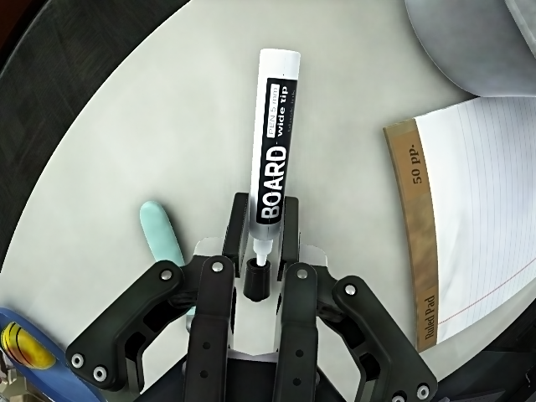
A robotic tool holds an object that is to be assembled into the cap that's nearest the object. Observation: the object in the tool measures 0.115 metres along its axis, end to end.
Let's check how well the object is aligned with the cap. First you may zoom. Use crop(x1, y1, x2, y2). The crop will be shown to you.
crop(210, 210, 310, 310)
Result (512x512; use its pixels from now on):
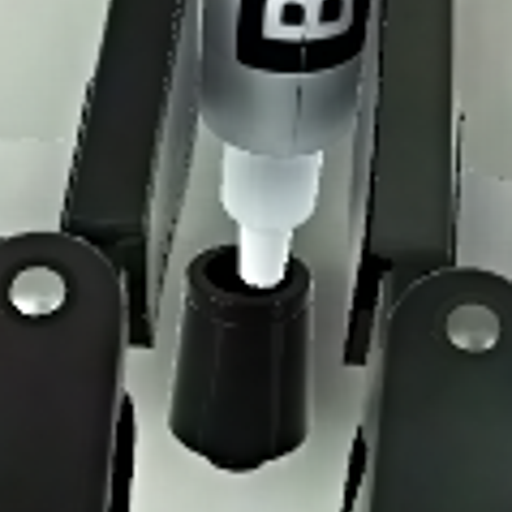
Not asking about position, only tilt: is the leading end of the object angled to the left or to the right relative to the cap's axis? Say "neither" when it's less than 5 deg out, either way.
neither
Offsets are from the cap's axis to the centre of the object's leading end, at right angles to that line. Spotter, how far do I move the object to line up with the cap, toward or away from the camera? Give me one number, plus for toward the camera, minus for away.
-5.9 mm
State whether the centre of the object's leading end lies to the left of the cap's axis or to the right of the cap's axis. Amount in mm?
Right, 1.5 mm
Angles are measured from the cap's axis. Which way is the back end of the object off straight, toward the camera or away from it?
Toward the camera, by 13°.
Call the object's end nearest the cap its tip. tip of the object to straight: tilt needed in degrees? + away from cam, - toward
-13°
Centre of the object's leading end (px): (261, 277)
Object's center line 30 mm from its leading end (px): (280, 65)
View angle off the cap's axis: 60 deg
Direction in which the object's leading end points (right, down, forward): [-0.08, 0.87, 0.48]
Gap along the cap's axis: 2.9 mm
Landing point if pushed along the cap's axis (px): (259, 298)
